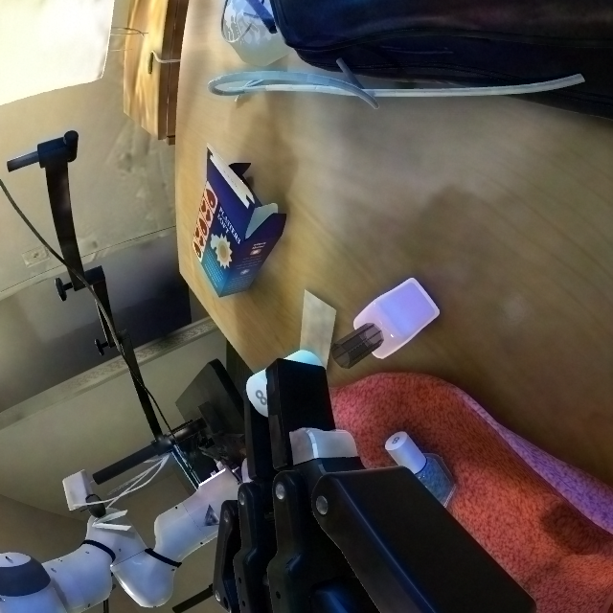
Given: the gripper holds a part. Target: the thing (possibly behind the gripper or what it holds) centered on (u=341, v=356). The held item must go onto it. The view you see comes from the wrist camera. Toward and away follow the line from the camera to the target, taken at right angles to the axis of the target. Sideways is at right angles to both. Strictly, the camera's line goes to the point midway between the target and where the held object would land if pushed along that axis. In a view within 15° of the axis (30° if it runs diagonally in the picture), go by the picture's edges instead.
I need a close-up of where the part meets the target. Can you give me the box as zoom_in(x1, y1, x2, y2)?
zoom_in(200, 270, 380, 450)
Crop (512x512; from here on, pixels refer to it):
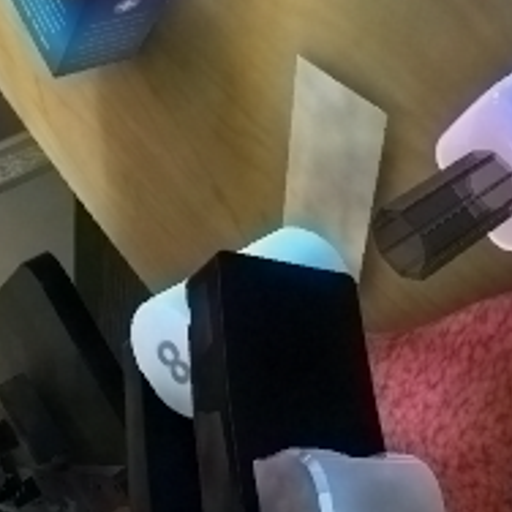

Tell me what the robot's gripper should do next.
Swing the part's tail end 15 degrees away from the viewer, pivoting on its leading end. Shift the part 3 mm toward the bottom of the picture. Then slide it straight on.
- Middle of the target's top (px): (401, 244)
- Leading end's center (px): (305, 283)
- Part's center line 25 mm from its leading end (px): (187, 354)
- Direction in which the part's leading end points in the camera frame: [0.61, -0.23, 0.76]
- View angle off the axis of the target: 54 degrees
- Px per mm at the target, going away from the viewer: 3.6
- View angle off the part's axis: 46 degrees

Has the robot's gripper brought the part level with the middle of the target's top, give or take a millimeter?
No
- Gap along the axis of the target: 18 mm
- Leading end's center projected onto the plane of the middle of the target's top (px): (390, 228)
